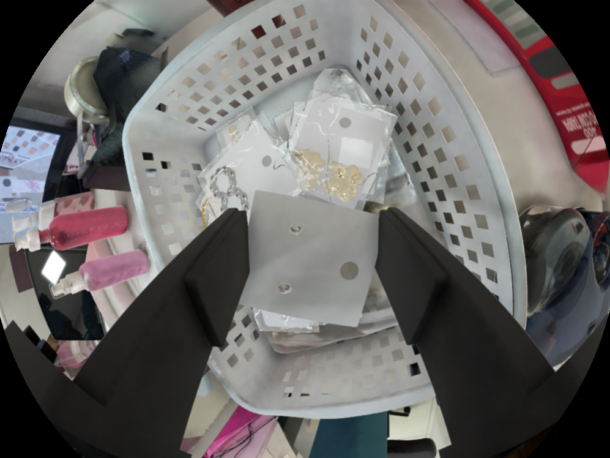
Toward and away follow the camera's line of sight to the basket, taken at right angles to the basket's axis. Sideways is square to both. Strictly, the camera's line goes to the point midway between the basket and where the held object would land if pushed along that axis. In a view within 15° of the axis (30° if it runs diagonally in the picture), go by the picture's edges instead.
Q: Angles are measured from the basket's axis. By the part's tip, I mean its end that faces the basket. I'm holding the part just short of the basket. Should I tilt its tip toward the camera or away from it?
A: Toward the camera.
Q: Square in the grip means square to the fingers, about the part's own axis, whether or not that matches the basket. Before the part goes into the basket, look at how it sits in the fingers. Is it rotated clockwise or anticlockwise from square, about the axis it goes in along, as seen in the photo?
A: It's rotated clockwise from square.
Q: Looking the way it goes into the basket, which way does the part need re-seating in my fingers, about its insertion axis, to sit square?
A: Counterclockwise
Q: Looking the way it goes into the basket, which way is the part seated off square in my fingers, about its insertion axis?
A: Clockwise
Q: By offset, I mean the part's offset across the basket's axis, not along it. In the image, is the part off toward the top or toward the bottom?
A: Bottom
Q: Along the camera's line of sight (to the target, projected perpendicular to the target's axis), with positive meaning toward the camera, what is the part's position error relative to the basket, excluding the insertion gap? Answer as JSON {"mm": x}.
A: {"mm": 4.9}
